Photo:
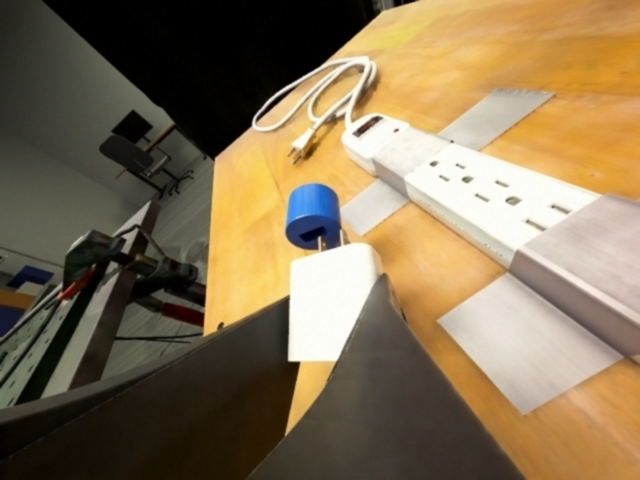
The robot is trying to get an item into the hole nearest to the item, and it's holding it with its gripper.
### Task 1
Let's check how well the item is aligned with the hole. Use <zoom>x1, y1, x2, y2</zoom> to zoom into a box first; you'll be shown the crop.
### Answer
<zoom>240, 210, 420, 390</zoom>
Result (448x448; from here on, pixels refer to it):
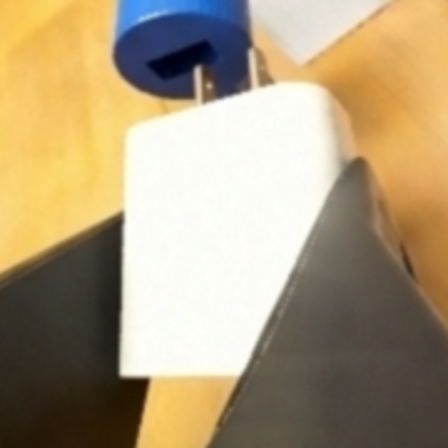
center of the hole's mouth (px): (183, 61)
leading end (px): (229, 58)
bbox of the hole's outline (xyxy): [144, 39, 223, 81]
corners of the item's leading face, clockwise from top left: (194, 62), (253, 42), (266, 54), (208, 73)
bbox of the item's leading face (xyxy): [194, 42, 266, 73]
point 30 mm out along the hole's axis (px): (183, 185)
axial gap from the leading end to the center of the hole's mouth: 3 mm
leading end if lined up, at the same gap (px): (183, 73)
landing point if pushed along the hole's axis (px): (229, 46)
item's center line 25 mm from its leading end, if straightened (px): (237, 164)
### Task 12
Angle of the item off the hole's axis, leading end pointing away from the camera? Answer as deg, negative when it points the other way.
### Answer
-8
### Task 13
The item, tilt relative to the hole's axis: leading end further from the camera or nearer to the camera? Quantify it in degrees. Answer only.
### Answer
8° nearer
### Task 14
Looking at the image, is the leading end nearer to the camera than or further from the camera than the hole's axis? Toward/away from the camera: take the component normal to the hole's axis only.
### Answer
nearer
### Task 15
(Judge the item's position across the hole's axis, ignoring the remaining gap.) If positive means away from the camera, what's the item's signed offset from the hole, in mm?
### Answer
-5 mm
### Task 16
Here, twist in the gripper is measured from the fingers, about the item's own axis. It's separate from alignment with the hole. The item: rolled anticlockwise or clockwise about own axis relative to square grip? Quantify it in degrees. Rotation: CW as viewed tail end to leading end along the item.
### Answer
1° anticlockwise
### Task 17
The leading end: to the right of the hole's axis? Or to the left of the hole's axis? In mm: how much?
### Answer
10 mm right
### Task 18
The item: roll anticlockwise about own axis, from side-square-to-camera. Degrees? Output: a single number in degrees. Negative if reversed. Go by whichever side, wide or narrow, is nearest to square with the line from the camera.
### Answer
+25
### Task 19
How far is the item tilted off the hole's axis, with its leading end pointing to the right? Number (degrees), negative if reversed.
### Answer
-1
